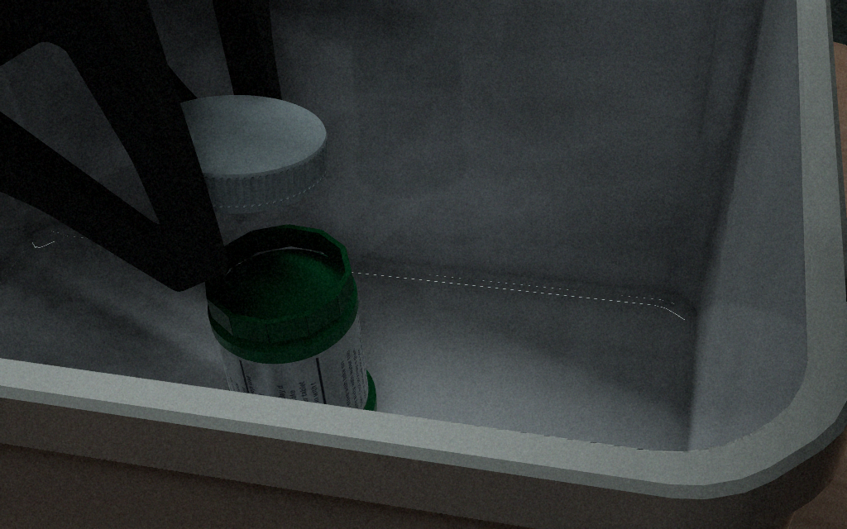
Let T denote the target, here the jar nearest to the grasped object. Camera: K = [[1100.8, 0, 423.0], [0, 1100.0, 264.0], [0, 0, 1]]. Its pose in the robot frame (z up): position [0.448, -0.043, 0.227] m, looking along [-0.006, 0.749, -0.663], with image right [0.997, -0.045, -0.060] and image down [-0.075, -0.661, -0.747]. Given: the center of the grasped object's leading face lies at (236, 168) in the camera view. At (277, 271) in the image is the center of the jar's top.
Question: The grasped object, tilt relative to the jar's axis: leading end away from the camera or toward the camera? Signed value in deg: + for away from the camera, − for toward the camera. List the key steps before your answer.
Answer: If it were straight, the grasped object would be seen about 55° from end-on
It's seen about 63° from end-on
Its top leans 63 - 55 = 8° away from the camera, so its leading end points toward the camera
Answer: -8
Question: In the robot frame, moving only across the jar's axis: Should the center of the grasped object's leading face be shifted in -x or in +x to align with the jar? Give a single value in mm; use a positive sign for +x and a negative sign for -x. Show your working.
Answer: Move right ≈ 4.5 mm, along [0.98, 0.19, 0.00]
Move away from the camera ≈ -6.3 mm, along [-0.19, 0.98, 0.00]
x: 4.5 × 0.98 + -6.3 × -0.19 = 5.6 mm
Answer: 5.6
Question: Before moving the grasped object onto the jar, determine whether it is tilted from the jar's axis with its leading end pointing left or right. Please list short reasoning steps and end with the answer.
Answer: Leading end at (236, 168)
10 mm back along its center line: (234, 127)
If it were straight, that would be at (228, 131)
The difference has a component of 6.7 px right
At about 4.61 px/mm, that's 6.7 / 4.61 = 1.5 mm
Its top leans asin(1.5 / 10) = 9° that way, so its leading end points left
Answer: Left
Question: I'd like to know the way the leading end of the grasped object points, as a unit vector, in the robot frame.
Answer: [-0.12, -0.16, -0.98]
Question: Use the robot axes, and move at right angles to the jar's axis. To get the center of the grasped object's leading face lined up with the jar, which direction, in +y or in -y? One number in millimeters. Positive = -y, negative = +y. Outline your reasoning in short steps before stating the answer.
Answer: Move right ≈ 4.5 mm, along [0.98, 0.19, 0.00]
Move away from the camera ≈ -6.3 mm, along [-0.19, 0.98, 0.00]
y: 4.5 × 0.19 + -6.3 × 0.98 = -5.3 mm
Answer: 5.3
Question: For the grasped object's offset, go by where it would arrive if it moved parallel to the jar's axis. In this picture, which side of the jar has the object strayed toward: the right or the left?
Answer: It has strayed toward the left.
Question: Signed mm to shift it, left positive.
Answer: -4.5 mm
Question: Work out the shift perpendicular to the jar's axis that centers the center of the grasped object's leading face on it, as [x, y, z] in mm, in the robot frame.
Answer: [5.6, -5.4, 0.0]
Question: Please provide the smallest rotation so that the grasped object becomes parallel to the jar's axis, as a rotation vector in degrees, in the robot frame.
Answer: [9, -7, 0]
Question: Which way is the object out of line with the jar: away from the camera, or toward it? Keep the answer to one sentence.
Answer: It is out of line away from the camera.
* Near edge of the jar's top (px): (288, 321)
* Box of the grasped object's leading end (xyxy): [143, 128, 327, 213]
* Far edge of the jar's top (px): (267, 226)
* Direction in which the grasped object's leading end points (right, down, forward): [-0.05, 0.84, 0.53]
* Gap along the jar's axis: 27.1 mm
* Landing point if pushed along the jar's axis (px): (255, 258)
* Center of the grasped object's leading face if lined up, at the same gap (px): (259, 180)
